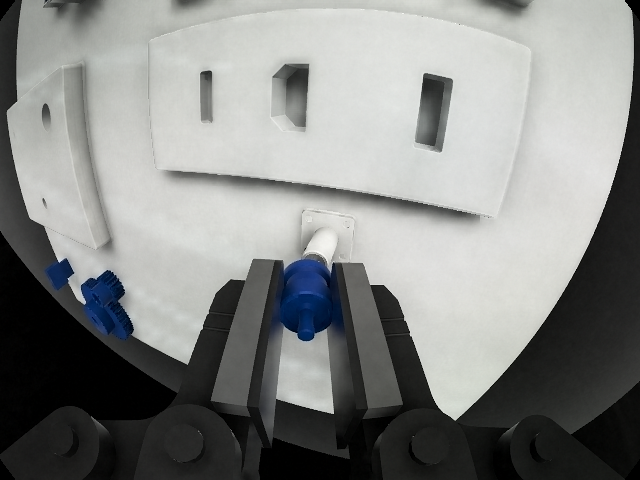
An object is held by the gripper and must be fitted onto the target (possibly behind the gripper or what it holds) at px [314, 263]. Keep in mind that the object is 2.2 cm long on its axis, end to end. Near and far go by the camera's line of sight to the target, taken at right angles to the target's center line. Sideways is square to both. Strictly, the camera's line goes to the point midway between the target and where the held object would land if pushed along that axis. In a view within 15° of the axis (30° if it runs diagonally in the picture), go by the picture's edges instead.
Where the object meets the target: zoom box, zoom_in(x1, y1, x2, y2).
zoom_in(230, 210, 390, 370)
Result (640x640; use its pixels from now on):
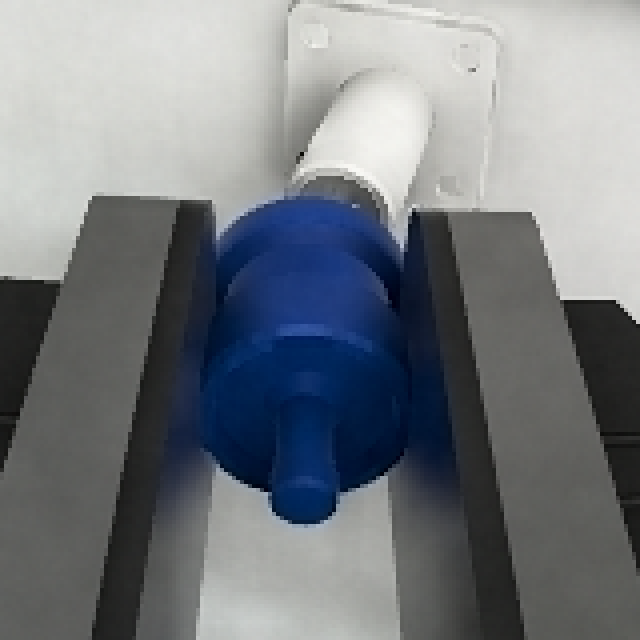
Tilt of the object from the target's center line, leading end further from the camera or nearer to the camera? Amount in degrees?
12° further
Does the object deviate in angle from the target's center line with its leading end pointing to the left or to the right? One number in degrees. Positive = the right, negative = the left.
-12
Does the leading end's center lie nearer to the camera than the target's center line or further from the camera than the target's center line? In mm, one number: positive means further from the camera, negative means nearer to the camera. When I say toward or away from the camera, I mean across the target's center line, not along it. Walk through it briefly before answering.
Leading end at [307, 284], target at [337, 212]
Gap along the axis ≈ 6.1 mm
Pushed straight on, it lands at [330, 234]
Its miss has a component of 22.8 px further from the camera
Scale that way ≈ 10.8 px/mm
Offset = 22.8 / 10.8 = 2.1 mm
Answer: 2.1
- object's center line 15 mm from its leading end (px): [304, 425]
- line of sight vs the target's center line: 38°
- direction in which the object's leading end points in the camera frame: [-0.03, -0.40, 0.92]
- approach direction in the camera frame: [0.24, -0.48, 0.84]
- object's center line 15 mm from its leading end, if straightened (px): [235, 438]
